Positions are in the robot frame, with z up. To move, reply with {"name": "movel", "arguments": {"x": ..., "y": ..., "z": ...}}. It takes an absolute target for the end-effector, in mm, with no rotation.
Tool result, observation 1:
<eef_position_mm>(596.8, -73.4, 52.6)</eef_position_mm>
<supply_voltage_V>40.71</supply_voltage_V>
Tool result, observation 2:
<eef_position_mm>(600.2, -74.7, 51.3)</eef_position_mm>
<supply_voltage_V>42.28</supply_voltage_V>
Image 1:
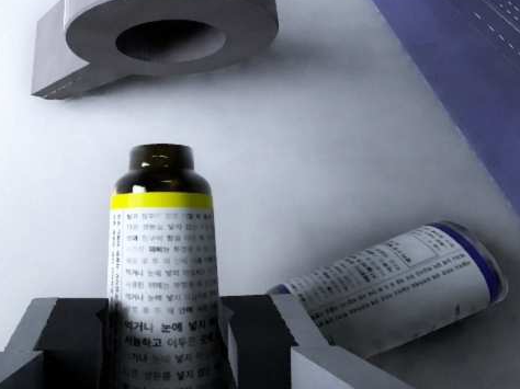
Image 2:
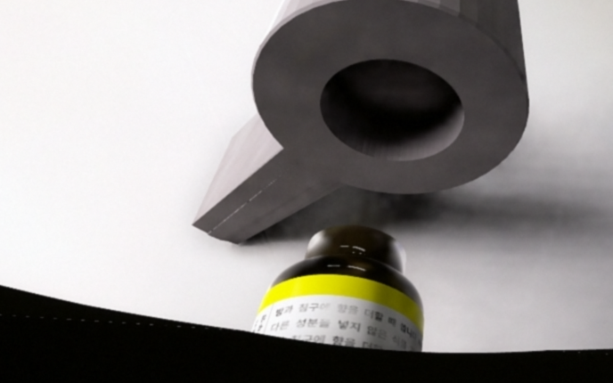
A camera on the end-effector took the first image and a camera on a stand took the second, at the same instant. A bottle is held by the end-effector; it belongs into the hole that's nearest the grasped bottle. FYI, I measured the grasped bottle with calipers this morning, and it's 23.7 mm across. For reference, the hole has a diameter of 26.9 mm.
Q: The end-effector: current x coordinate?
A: 600.2
